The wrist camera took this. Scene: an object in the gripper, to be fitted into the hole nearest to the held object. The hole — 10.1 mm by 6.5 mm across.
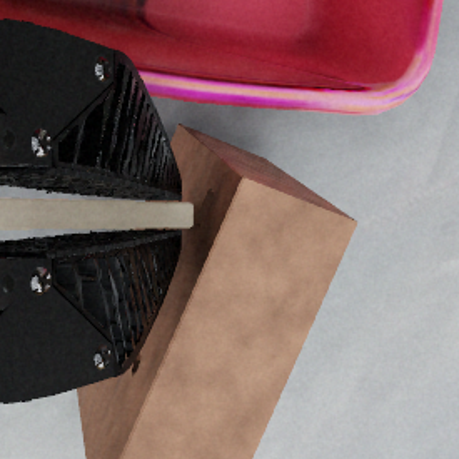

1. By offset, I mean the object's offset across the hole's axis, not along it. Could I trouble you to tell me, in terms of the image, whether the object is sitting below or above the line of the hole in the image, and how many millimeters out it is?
Below, 3 mm
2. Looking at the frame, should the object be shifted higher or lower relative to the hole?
Higher
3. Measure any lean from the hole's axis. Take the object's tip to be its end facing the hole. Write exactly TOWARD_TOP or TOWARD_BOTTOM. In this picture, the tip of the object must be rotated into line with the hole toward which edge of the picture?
TOWARD_BOTTOM
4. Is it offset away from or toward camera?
Away
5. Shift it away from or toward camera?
Toward
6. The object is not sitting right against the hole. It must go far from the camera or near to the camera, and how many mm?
Near to the camera, by 5 mm.
